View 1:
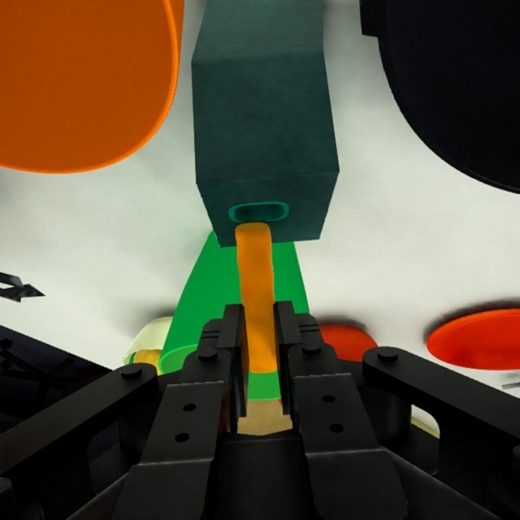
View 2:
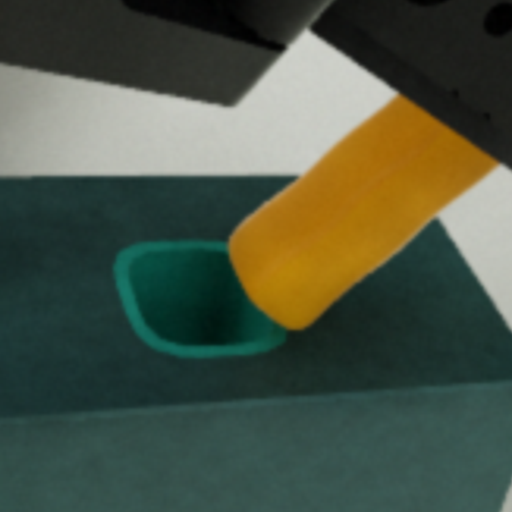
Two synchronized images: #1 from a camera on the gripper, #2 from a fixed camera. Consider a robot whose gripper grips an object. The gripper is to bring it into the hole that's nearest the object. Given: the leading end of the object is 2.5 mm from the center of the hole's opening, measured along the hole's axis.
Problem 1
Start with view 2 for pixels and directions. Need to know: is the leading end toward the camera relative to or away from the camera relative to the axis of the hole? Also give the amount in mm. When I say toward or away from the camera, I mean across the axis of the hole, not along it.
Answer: 0.5 mm toward
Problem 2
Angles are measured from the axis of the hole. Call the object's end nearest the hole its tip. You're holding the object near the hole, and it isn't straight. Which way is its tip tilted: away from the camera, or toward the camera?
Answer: toward
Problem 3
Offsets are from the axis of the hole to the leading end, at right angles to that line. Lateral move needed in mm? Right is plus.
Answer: -5.4 mm
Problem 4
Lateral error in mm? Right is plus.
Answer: 5.4 mm
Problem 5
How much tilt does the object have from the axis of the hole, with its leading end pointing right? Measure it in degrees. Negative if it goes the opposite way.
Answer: -36.4
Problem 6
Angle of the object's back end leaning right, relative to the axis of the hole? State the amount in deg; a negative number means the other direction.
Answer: 36.4
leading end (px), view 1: [252, 226]
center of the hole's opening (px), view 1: [258, 212]
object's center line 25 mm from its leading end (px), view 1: [257, 295]
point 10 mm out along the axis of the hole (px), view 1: [261, 243]
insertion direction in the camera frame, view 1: [-0.07, -0.96, 0.28]
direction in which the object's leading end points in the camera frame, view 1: [-0.07, -0.91, -0.40]
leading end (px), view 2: [257, 289]
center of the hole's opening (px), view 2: [200, 295]
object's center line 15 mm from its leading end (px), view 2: [372, 192]
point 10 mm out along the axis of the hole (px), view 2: [216, 213]
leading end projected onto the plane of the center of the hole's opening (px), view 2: [253, 309]
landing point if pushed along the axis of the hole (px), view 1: [251, 219]
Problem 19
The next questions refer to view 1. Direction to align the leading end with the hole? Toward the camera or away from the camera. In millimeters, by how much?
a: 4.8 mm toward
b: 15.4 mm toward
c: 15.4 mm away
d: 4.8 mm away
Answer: a
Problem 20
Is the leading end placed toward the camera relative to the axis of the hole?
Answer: no
